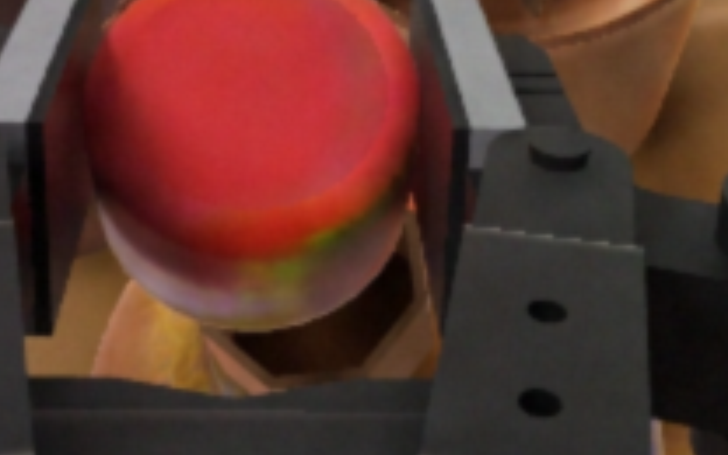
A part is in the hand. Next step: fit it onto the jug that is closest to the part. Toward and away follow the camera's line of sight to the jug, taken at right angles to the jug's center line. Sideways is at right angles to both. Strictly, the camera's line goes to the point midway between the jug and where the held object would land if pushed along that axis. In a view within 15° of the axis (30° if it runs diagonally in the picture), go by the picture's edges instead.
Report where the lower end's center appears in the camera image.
[254, 183]
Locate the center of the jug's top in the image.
[309, 270]
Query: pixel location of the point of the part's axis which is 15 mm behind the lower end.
[254, 119]
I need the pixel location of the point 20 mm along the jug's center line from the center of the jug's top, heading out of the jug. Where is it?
[284, 206]
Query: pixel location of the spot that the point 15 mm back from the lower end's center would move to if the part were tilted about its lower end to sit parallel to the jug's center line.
[229, 125]
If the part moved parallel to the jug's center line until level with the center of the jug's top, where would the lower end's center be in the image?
[279, 243]
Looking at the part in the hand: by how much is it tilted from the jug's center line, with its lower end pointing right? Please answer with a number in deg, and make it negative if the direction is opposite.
-10
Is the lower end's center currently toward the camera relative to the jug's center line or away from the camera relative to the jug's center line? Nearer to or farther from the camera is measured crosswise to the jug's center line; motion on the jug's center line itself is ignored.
away
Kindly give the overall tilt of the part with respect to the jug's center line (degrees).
10
